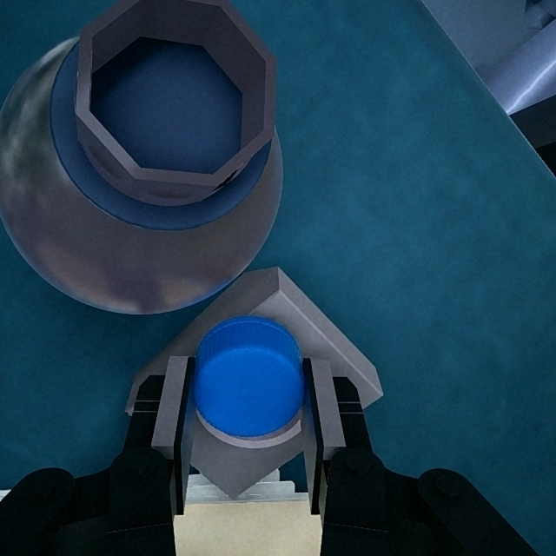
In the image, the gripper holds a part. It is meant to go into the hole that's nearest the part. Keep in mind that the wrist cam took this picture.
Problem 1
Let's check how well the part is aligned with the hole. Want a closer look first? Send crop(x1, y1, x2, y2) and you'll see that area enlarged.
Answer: crop(70, 210, 410, 550)
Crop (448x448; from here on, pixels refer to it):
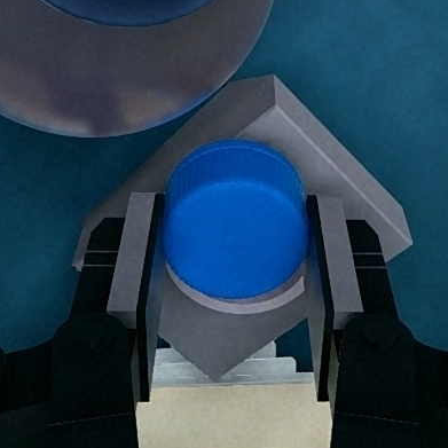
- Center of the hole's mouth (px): (243, 250)
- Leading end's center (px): (234, 199)
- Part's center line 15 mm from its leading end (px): (235, 239)
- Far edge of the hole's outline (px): (242, 304)
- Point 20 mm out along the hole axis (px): (243, 307)
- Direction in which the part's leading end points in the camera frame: [-0.05, -0.43, 0.90]
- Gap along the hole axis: 4 mm
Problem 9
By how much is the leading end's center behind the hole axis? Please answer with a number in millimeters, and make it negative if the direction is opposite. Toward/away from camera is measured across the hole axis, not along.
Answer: -17
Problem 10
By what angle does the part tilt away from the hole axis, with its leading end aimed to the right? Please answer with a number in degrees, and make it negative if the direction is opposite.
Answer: -1
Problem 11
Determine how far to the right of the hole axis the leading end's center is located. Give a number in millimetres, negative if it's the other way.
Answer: -2
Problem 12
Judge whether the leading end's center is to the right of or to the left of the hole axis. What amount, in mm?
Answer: Left, 2 mm
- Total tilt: 1°
